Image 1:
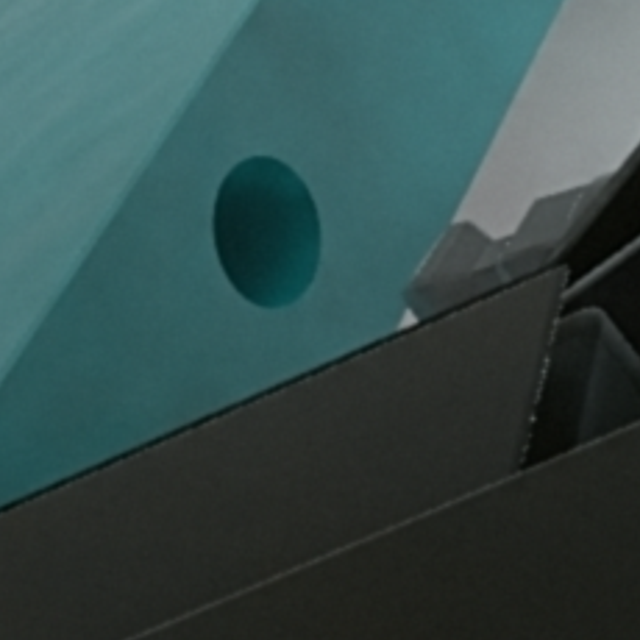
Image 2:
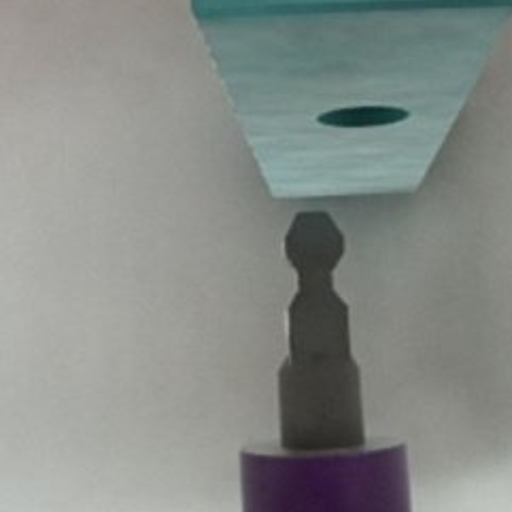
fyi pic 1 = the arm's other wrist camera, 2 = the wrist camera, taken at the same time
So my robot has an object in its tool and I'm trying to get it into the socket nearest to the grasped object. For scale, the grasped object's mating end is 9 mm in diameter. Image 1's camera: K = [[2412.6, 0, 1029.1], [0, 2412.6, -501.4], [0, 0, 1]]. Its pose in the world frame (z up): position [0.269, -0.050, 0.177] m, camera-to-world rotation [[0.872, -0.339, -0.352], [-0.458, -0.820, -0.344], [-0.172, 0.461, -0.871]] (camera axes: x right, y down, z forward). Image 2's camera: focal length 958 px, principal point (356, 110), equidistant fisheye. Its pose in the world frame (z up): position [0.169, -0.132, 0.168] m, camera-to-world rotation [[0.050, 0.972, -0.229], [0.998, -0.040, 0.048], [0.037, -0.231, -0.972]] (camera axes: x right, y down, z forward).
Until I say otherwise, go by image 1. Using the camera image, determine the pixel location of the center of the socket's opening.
(268, 231)
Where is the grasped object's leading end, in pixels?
(420, 298)
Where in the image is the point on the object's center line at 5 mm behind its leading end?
(477, 281)
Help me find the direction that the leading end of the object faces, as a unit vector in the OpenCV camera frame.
[-0.87, 0.34, 0.35]
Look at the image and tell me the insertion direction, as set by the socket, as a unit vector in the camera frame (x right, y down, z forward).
[-0.87, 0.34, 0.35]
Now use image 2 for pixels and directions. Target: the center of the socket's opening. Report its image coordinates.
(363, 117)
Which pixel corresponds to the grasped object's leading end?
(310, 212)
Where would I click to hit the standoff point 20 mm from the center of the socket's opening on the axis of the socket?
(372, 293)
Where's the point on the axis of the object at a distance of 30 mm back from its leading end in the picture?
(325, 490)
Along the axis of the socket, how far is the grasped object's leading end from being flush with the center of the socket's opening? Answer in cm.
1.11 cm
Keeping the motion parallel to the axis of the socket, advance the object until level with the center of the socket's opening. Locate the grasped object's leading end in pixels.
(306, 112)
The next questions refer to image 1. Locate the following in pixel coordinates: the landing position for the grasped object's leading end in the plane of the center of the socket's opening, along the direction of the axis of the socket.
(296, 333)
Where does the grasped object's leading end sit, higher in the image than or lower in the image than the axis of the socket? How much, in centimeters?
lower, 0.73 cm
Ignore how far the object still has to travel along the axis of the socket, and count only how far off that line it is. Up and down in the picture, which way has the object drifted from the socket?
Down
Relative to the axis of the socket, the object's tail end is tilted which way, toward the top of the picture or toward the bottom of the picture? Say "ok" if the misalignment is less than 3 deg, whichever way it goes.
ok
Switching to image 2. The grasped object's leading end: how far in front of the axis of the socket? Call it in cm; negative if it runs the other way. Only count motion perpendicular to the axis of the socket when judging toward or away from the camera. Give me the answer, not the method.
0.38
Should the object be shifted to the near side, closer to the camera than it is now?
No
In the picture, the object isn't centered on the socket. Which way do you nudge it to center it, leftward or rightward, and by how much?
Rightward, 6.3 mm
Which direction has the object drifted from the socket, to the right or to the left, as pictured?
It has drifted to the left.
